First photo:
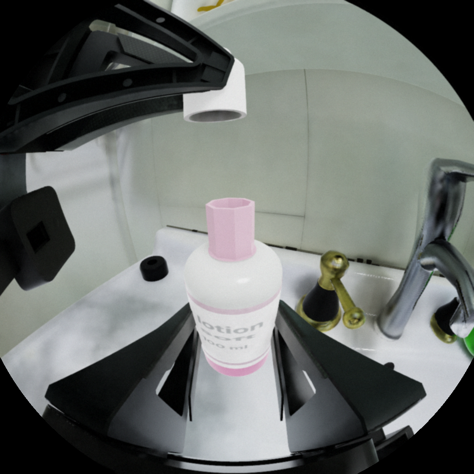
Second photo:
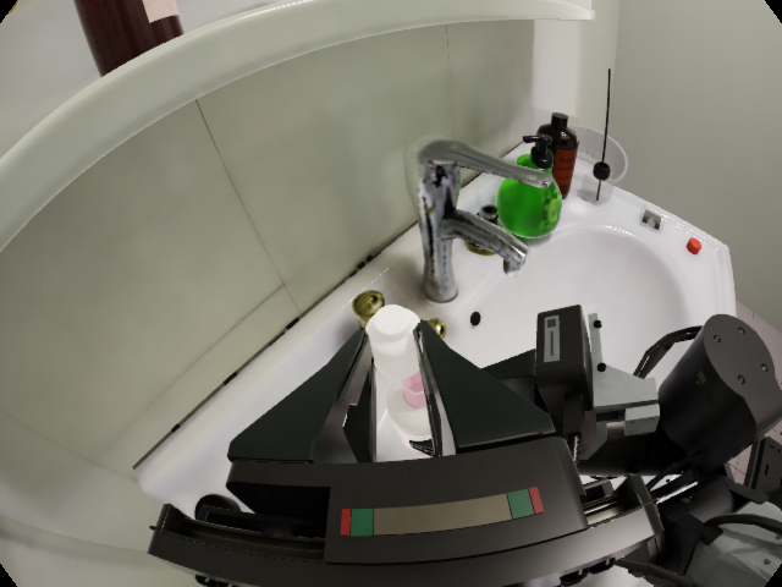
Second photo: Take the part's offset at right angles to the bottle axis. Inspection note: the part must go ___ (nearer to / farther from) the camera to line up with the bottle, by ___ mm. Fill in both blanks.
Farther from, 2.1 mm
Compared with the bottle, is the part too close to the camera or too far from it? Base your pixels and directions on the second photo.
Too close
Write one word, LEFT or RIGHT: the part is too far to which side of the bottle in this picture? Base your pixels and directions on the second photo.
LEFT
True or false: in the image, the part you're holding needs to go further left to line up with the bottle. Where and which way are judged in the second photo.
False
